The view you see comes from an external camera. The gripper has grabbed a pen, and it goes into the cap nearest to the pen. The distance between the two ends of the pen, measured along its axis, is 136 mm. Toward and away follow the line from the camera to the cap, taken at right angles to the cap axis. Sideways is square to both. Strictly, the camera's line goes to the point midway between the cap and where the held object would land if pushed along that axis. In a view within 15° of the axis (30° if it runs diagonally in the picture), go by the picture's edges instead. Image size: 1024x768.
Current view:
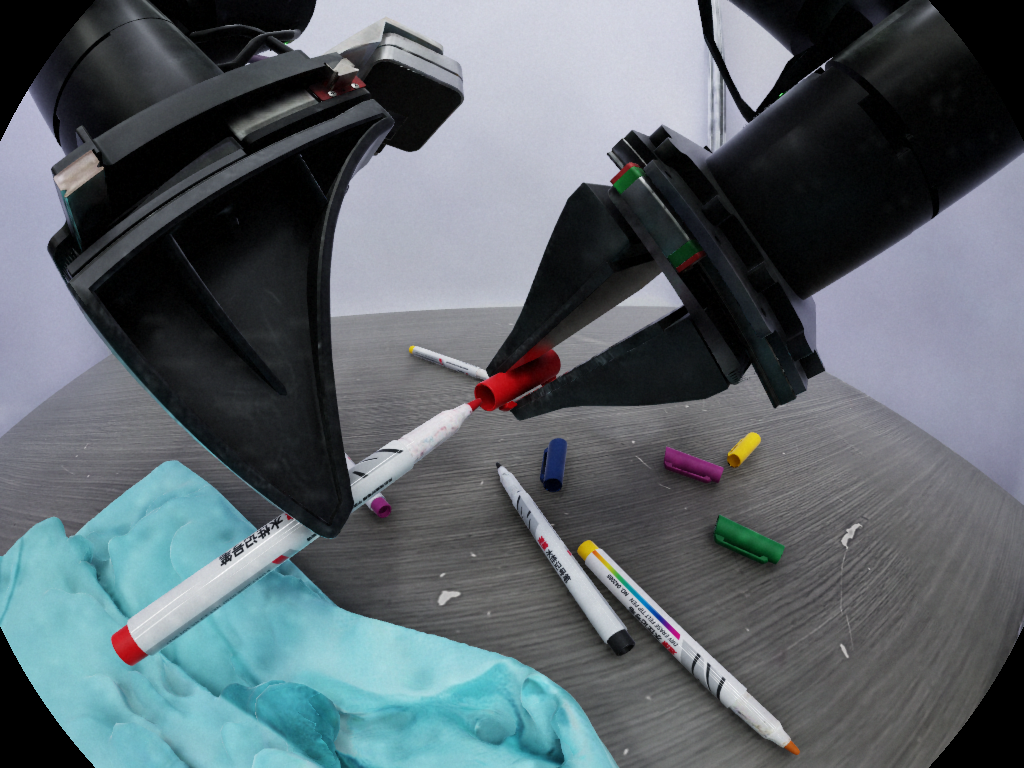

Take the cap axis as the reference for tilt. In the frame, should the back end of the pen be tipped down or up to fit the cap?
up

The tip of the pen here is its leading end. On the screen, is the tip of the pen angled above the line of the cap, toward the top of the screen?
Yes

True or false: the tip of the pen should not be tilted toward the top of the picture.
True
